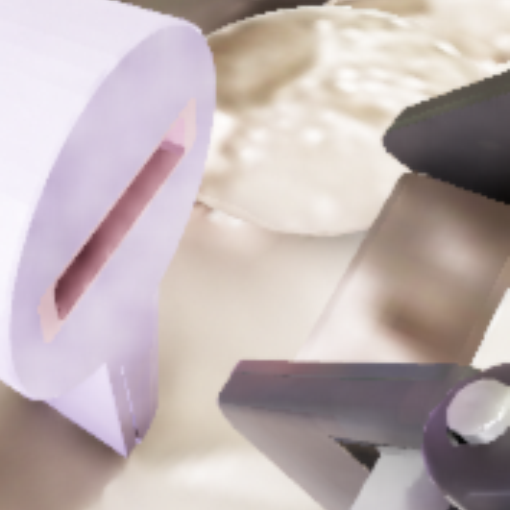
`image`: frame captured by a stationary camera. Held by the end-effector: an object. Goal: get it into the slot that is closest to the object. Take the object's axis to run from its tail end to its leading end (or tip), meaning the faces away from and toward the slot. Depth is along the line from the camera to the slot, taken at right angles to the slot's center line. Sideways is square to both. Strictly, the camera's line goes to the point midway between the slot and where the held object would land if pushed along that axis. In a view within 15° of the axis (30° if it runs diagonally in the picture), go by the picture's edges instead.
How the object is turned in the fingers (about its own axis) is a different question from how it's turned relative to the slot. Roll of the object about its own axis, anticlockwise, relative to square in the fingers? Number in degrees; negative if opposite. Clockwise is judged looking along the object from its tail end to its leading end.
1

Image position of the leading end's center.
(340, 290)

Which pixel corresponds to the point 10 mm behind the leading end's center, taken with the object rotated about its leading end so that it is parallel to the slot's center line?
(435, 333)

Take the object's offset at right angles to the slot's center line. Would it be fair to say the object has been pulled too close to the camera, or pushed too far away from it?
pulled

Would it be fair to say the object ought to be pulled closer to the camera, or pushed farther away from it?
pushed

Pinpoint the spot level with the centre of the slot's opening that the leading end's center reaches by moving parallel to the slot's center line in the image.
(126, 194)

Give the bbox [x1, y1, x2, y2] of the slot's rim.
[52, 111, 185, 325]

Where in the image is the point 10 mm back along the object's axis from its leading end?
(434, 336)

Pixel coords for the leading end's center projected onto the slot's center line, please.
(334, 311)

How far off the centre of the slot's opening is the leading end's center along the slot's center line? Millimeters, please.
28.5 mm

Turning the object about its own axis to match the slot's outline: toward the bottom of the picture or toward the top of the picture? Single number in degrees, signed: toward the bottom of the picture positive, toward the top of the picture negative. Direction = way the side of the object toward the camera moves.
-9

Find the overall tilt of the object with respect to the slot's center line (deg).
2 degrees
